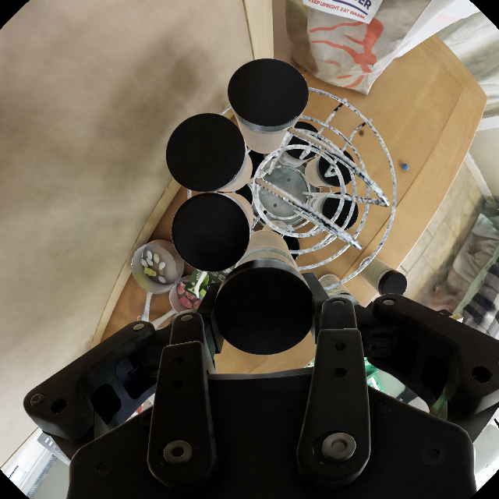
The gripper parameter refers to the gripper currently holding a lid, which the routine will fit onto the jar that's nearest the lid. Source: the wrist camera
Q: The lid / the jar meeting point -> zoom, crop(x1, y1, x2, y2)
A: crop(190, 190, 370, 370)
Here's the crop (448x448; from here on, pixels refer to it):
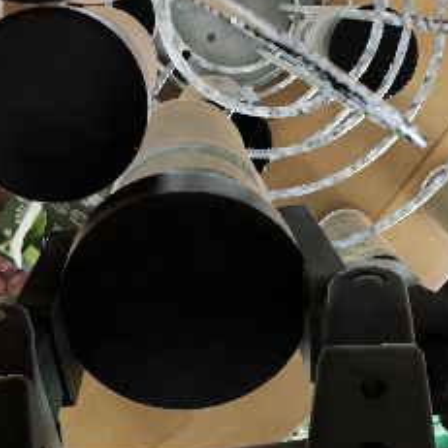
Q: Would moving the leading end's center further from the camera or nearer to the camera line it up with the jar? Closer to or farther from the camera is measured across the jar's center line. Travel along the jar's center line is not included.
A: further
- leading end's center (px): (184, 281)
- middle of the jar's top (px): (189, 226)
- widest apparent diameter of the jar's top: 170 px
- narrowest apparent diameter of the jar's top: 156 px
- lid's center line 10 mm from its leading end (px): (185, 307)
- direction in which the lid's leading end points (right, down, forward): [0.03, -0.24, 0.97]
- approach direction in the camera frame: [0.05, -0.24, 0.97]
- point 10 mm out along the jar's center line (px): (190, 242)
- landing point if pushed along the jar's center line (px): (182, 212)
